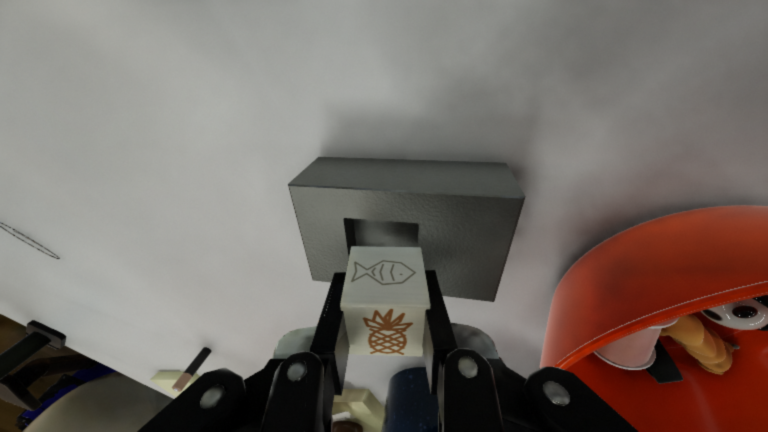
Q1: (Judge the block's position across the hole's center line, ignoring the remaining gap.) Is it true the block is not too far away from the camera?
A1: No
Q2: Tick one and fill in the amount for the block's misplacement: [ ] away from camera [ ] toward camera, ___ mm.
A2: Away from camera, 3.6 mm
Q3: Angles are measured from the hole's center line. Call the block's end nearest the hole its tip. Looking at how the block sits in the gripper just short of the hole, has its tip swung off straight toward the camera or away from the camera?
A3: Its tip has swung 3° away from the camera.
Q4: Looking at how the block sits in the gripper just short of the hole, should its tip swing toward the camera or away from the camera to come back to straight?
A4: Its tip should swing 3° toward the camera.
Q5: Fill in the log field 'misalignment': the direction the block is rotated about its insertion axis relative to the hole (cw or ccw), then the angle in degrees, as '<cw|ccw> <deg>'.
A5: cw 2
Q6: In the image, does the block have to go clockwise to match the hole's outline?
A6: No.
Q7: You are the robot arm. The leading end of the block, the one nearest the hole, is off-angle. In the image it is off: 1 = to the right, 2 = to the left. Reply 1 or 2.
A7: 2
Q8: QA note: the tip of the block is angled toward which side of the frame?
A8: Left
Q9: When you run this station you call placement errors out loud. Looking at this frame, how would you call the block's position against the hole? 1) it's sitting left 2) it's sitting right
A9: 2
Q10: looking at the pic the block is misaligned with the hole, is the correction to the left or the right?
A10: to the left
